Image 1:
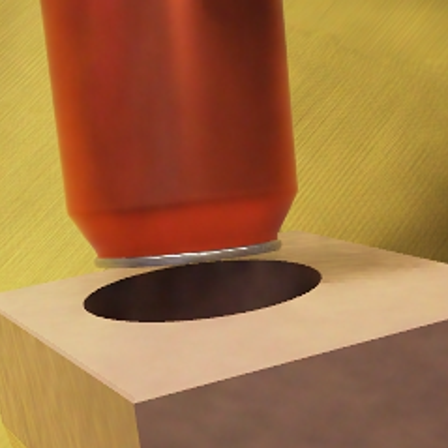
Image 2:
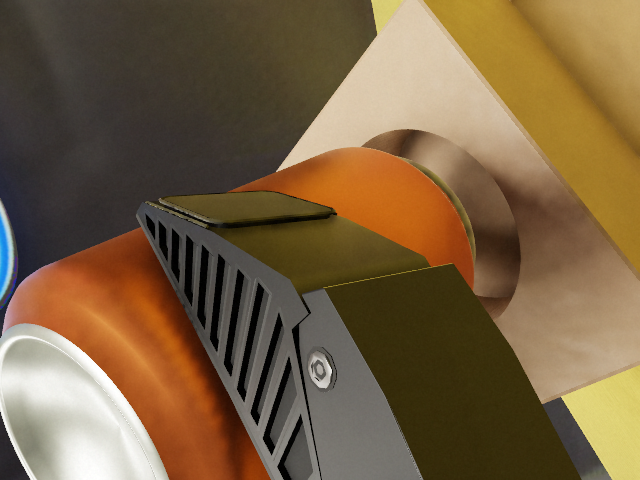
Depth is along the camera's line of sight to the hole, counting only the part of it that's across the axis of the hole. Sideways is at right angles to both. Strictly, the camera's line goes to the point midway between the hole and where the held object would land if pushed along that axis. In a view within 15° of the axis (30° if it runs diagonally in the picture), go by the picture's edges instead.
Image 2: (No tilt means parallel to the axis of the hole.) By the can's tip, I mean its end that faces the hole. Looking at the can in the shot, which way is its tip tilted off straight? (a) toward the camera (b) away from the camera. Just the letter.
b
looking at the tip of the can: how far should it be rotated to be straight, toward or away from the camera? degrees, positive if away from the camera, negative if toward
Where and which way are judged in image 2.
-7.7°
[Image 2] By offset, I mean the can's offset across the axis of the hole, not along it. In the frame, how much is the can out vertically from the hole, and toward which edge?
3.2 mm, toward the top edge
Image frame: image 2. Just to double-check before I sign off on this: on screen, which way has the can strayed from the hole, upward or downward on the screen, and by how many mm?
Upward, 3.2 mm
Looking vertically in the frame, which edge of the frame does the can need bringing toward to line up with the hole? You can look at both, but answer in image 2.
The bottom edge
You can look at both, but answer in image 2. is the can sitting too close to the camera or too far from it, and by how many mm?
too far from the camera, 0.7 mm
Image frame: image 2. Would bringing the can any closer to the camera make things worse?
No
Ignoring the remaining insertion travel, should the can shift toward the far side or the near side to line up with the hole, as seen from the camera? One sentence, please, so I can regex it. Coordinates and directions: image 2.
It should shift toward the near side.
